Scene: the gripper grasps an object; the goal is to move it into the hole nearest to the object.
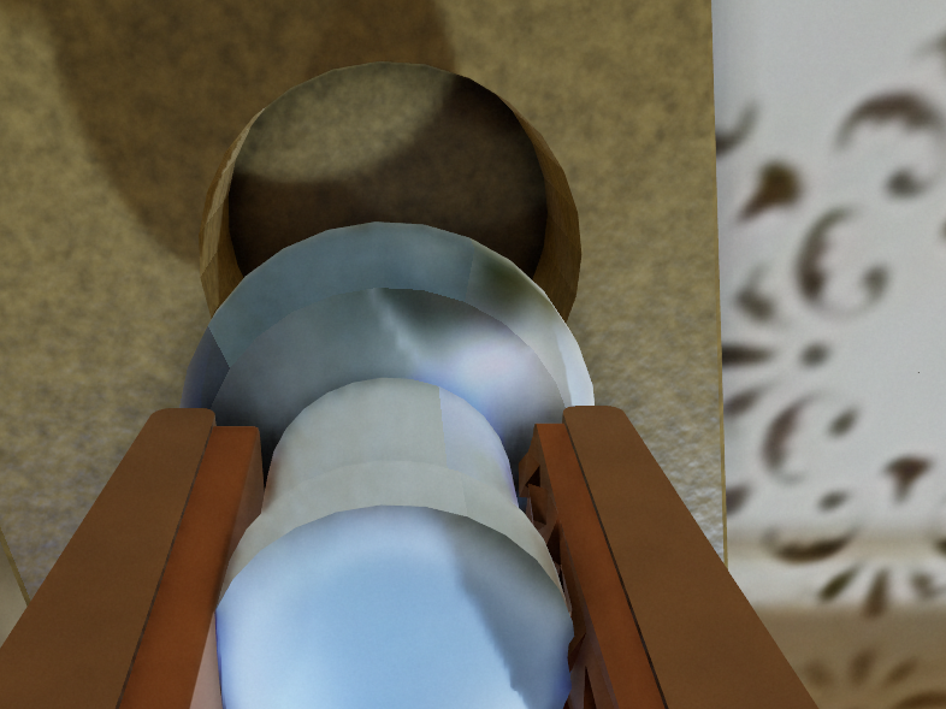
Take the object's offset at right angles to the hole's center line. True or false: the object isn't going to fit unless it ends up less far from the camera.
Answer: True
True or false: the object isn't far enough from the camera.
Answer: False
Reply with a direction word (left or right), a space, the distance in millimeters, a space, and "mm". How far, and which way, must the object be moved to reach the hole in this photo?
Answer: right 1 mm
